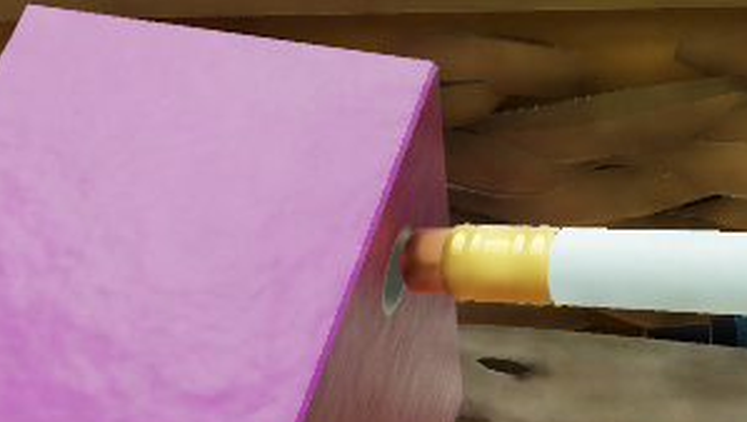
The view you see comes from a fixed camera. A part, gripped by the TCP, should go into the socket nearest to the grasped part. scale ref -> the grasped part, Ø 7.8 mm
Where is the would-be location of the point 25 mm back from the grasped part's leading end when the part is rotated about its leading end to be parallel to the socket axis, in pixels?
[657, 310]
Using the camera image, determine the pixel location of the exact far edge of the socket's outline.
[406, 273]
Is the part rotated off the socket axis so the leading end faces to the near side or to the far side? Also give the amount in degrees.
Far side, 13°
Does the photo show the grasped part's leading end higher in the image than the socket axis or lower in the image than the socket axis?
Higher
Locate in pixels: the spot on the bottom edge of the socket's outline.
[388, 310]
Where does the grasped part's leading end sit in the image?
[410, 260]
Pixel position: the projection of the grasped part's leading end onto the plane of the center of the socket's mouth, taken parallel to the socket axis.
[394, 257]
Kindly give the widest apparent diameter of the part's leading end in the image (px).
64 px
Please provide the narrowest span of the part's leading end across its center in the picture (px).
27 px
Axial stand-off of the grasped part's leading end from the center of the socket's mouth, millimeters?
2 mm
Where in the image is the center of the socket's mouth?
[397, 271]
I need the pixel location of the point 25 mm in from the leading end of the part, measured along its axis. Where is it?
[655, 270]
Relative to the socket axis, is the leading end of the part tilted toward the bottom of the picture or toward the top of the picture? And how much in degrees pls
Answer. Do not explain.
Down, 8°
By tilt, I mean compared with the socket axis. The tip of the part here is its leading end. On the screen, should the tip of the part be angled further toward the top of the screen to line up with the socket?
Yes
